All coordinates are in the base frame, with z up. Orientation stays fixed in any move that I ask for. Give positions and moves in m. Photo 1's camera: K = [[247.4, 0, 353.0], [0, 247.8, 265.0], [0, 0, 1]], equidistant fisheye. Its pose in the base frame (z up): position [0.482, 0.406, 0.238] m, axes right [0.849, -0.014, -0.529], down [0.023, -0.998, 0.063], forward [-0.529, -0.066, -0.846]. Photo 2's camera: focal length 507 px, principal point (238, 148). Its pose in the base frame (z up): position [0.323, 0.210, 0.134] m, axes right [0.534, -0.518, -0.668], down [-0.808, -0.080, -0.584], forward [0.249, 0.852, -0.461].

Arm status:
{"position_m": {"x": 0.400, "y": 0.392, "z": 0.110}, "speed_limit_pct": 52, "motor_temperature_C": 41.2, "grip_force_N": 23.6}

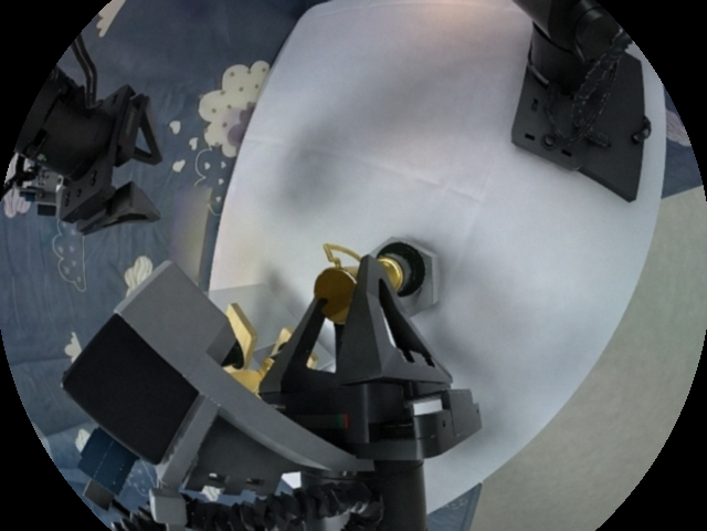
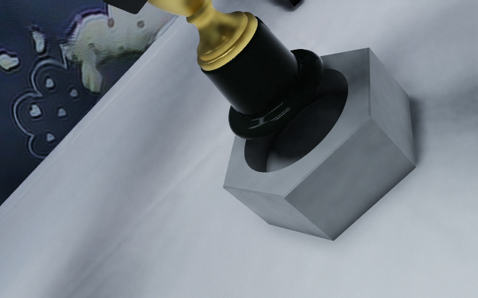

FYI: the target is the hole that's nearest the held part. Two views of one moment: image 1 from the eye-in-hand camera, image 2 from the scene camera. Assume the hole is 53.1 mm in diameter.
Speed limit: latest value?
52%

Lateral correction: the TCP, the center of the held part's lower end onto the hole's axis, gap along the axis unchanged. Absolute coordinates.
{"x": 0.393, "y": 0.380, "z": 0.110}
